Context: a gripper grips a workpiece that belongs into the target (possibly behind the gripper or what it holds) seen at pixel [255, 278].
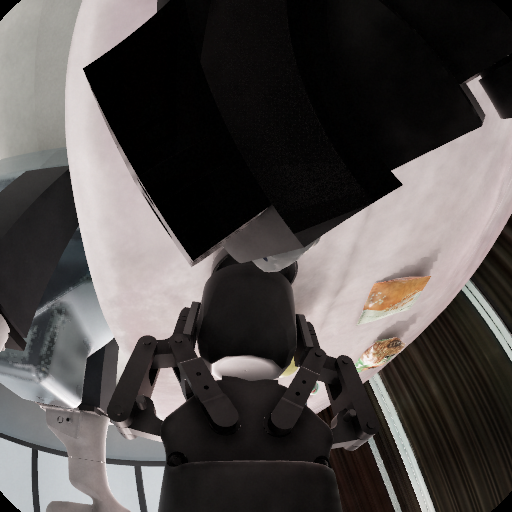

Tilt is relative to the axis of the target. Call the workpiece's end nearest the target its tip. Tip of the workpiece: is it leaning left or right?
Right.
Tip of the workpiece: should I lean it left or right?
Left.
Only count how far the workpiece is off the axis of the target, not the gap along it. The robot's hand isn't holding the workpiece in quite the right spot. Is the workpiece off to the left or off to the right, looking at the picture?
It's off to the left.
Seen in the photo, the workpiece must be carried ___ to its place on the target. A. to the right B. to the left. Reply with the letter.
A
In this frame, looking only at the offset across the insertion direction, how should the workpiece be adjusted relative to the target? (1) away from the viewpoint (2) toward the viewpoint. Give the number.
1
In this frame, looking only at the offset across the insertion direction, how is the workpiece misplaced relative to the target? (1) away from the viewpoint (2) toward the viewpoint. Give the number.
2
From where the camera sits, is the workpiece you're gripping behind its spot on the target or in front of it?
In front
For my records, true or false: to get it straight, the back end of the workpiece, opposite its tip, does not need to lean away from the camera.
False
